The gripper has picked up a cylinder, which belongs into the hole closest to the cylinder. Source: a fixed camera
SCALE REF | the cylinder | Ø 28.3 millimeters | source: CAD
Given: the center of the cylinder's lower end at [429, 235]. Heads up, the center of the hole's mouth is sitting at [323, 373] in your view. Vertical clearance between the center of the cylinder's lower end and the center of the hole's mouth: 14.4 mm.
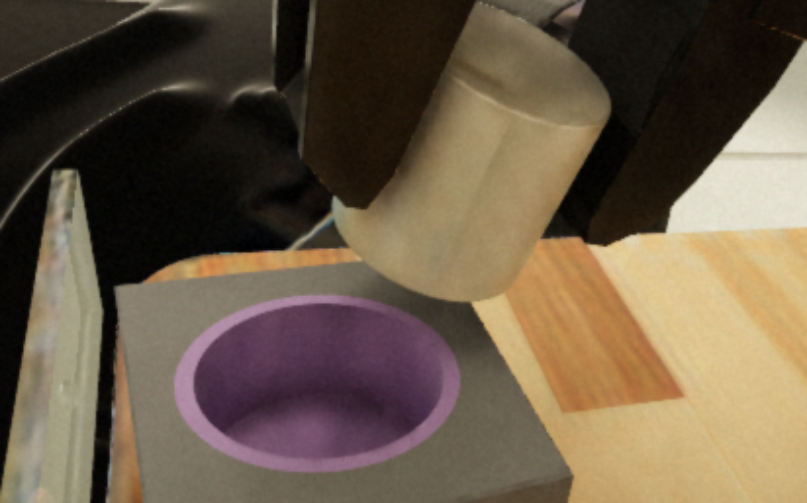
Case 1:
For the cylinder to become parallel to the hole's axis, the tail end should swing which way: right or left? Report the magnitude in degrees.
left, 16.5°

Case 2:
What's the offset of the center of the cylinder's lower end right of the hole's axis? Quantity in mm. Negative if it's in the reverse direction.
+13.3

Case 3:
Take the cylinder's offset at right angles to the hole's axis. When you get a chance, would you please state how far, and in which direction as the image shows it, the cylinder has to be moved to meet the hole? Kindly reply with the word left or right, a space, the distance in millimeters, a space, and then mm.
left 13.3 mm

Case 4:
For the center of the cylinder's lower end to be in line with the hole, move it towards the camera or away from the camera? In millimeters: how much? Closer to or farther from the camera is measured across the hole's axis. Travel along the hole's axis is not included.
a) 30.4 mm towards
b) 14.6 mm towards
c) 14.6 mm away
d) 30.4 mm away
b
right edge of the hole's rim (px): [444, 376]
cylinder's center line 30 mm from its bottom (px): [513, 59]
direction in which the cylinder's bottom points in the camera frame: [-0.47, 0.71, 0.52]
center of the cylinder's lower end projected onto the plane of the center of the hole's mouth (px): [422, 314]
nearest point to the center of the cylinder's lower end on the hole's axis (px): [324, 288]
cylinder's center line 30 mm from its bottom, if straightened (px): [446, 33]
